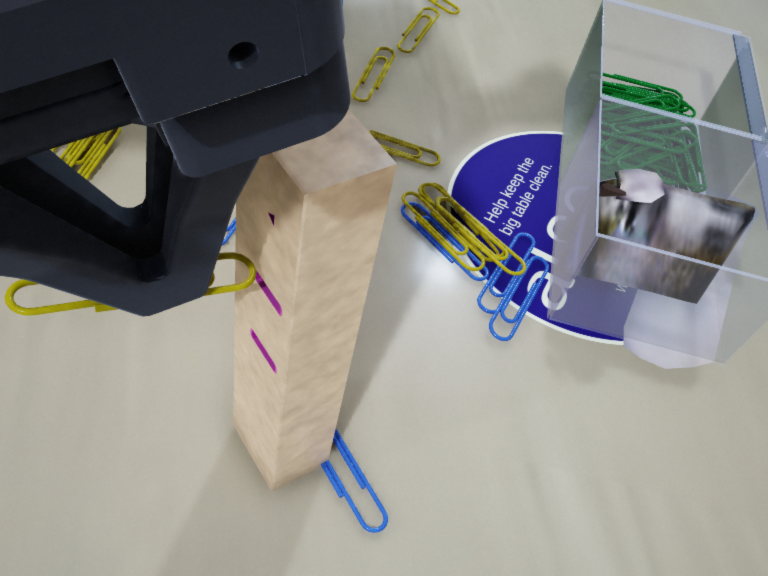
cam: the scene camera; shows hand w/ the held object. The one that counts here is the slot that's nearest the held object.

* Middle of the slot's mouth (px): [267, 291]
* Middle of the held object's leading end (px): [255, 267]
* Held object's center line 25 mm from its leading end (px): [140, 284]
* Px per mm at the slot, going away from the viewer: 1.4
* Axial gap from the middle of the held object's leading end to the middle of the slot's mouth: 2 mm
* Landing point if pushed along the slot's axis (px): [262, 265]
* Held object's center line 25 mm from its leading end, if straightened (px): [147, 307]

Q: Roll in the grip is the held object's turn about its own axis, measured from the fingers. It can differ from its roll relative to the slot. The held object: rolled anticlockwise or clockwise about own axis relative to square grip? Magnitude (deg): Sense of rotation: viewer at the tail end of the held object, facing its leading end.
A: Anticlockwise, 2°

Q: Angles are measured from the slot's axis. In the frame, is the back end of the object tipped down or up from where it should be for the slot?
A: up

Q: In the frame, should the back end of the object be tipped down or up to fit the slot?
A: down

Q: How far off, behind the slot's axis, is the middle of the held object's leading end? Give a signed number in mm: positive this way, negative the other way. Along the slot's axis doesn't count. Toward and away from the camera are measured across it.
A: -4
